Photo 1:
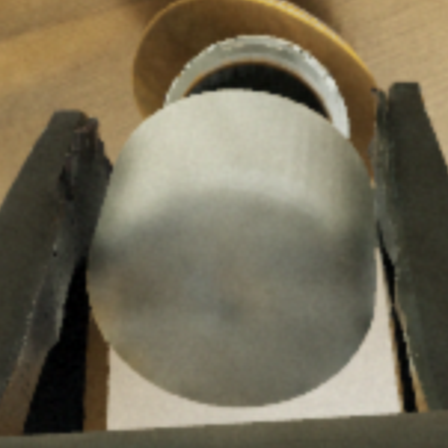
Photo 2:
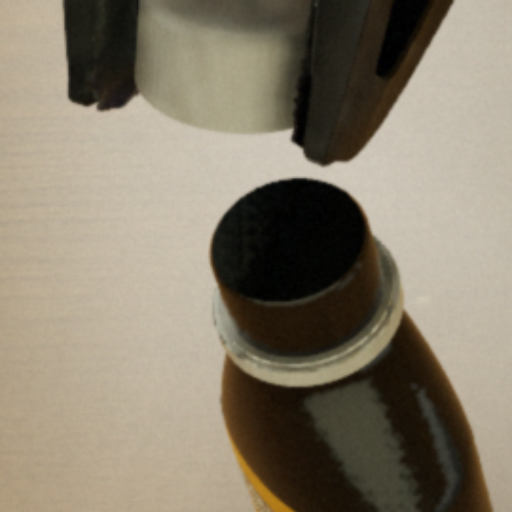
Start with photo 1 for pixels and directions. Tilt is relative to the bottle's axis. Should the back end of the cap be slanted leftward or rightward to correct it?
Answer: It should be slanted rightward.

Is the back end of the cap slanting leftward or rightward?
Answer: It slants leftward.

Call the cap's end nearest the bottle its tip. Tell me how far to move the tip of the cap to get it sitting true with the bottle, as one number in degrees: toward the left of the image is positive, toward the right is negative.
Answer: 2°

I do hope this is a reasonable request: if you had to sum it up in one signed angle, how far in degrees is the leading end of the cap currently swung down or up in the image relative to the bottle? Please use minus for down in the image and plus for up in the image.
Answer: +24°

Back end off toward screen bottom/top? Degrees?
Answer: Toward screen bottom, 24°
